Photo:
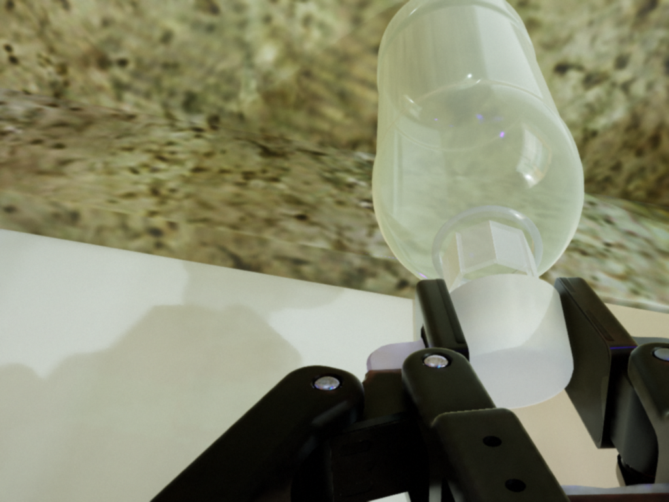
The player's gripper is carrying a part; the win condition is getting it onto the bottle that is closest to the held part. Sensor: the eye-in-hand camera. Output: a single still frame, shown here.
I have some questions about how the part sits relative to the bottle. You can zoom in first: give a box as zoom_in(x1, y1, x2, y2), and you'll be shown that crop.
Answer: zoom_in(390, 230, 570, 410)
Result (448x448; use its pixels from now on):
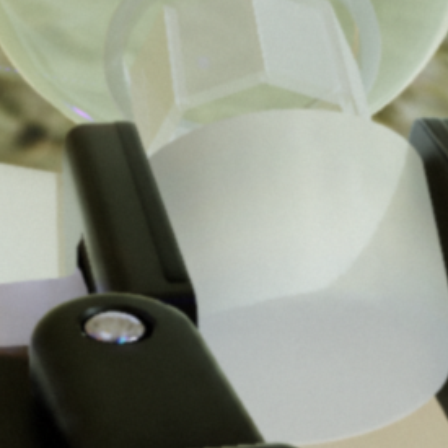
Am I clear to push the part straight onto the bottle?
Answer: No. Swing the part's rear end 16 degrees nearer to the camera, pivoting on its leading end. Then guide it straight on.
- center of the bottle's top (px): (259, 166)
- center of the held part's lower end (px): (271, 197)
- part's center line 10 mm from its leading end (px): (286, 290)
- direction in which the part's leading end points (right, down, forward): [0.01, -0.78, 0.63]
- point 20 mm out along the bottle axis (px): (285, 314)
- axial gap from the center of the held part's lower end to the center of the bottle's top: 0.0047 m
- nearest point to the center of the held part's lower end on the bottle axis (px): (265, 198)
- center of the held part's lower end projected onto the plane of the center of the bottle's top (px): (265, 165)
